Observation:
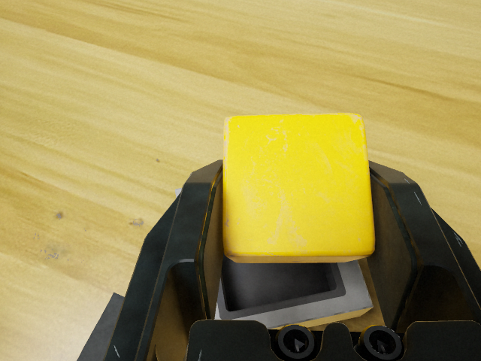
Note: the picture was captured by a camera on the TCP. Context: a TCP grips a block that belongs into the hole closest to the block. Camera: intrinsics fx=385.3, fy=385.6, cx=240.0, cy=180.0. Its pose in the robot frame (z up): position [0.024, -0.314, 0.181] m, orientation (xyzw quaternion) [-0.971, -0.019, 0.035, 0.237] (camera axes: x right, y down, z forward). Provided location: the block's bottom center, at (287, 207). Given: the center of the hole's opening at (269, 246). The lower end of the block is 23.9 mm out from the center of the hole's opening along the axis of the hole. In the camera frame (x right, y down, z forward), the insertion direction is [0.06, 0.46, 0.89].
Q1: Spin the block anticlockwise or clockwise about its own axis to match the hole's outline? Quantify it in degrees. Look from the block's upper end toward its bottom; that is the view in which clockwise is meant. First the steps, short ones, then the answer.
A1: Across its bottom, its midline runs from (233, 208) to (342, 206)
Matched to the hole, that would run from (234, 219) to (340, 196)
So it's rolled about 11° clockwise
=> Anticlockwise, 11°
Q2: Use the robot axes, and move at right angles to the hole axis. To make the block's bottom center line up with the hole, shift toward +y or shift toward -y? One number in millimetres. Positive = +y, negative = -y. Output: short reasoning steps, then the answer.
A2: Move to the right ≈ -5.8 mm, along [1.00, -0.07, 0.00]
Move away from the viewer ≈ -8.0 mm, along [0.07, 1.00, 0.00]
y: -5.8 × -0.07 + -8.0 × 1.0 = -7.6 mm
=> -7.6
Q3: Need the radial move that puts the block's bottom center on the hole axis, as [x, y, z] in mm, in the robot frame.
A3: [-6.3, -7.6, 0.0]
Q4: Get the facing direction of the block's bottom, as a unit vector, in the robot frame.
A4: [-0.01, 0.22, -0.97]
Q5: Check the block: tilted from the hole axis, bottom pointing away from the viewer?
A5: Yes
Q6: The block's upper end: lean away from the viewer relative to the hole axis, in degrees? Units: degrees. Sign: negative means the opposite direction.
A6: -13
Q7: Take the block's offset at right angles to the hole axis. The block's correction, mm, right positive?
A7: -5.8 mm
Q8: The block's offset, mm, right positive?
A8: 5.8 mm
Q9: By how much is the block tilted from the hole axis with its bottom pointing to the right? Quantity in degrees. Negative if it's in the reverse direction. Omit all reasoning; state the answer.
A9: -1
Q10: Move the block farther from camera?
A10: No
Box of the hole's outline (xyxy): [209, 189, 337, 312]
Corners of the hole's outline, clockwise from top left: (209, 209), (307, 189), (337, 289), (226, 312)
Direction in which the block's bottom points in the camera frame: [0.06, 0.25, 0.97]
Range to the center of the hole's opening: 16.4 cm
